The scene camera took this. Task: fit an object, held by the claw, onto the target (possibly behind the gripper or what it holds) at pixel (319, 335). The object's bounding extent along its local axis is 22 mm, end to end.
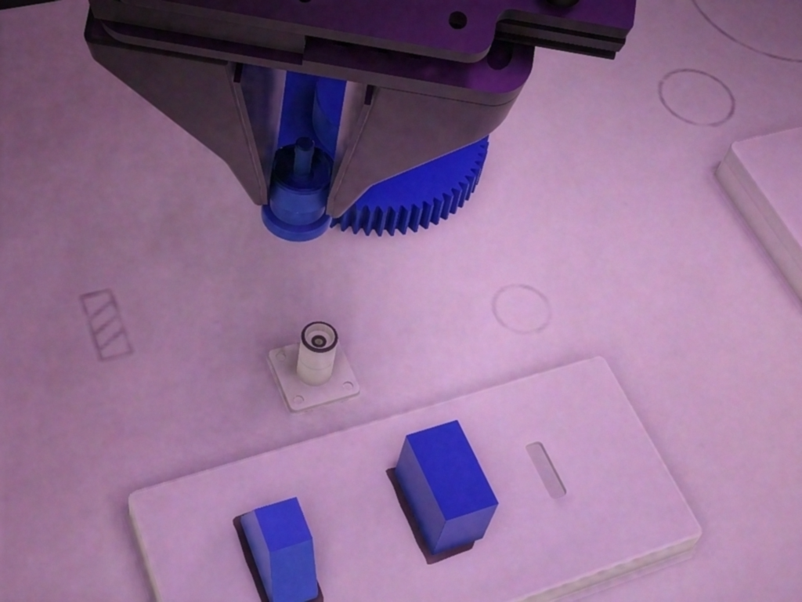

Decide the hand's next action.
Shift the object 8.5 mm to the right and 6.6 mm toward the viewer. Then guide it straight on.
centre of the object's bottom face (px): (296,215)
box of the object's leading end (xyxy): [260, 188, 331, 243]
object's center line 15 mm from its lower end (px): (302,167)
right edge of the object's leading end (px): (331,220)
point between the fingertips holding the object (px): (297,181)
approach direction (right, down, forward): [-0.14, 0.58, 0.81]
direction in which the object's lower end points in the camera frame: [-0.14, 0.58, 0.80]
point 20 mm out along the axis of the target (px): (327,284)
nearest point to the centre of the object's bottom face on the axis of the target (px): (333,245)
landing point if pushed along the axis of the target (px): (285,307)
